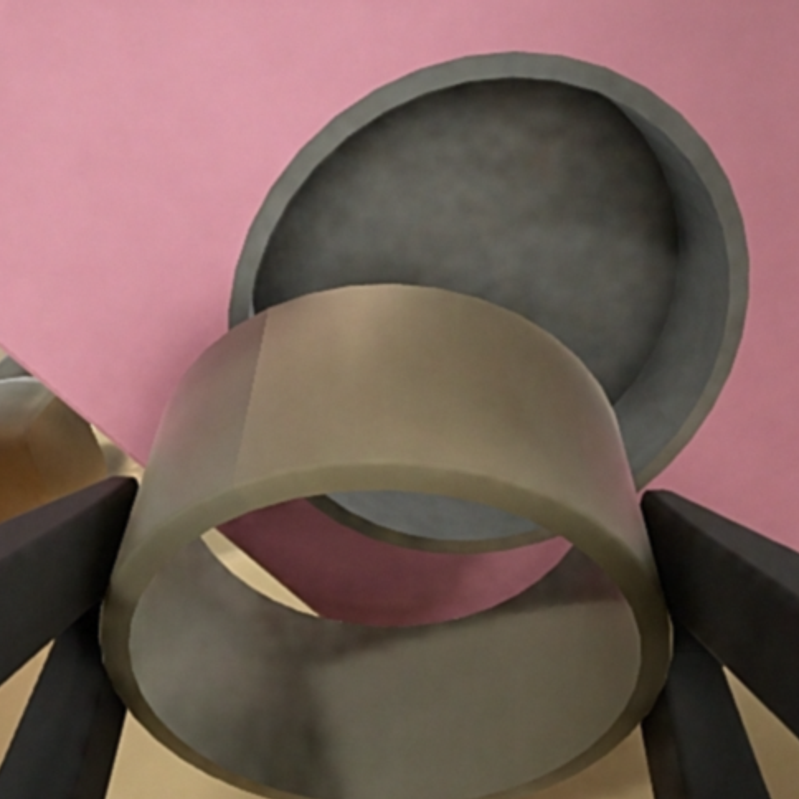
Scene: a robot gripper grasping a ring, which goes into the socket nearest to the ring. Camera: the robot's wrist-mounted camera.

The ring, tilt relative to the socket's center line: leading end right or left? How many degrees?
Right, 9°
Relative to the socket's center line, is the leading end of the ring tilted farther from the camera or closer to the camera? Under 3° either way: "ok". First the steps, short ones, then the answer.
Leading end at (386, 490)
20 mm back along its center line: (383, 616)
If it were straight, that would be at (405, 591)
The difference has a component of 20.1 px farther from the camera
At about 7.54 px/mm, that's 20.1 / 7.54 = 2.7 mm
Its rear end leans asin(2.7 / 20) = 8° that way, so its leading end points closer to the camera
Answer: Closer
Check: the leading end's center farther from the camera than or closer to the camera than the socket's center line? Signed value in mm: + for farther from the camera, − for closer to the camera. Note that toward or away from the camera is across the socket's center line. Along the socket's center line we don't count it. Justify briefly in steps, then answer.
Leading end at (386, 490), socket at (490, 342)
Gap along the axis ≈ 8.7 mm
Pushed straight in, it lands at (380, 455)
Its miss has a component of 72.9 px farther from the camera
Scale that way ≈ 7.15 px/mm
Offset = 72.9 / 7.15 = 10.2 mm
Answer: +10.2
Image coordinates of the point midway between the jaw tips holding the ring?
(386, 530)
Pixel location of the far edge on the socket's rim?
(539, 528)
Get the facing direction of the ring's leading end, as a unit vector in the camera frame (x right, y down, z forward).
[0.04, -0.69, 0.72]
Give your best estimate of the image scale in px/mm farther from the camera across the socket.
7.6
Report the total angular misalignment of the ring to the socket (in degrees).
12°
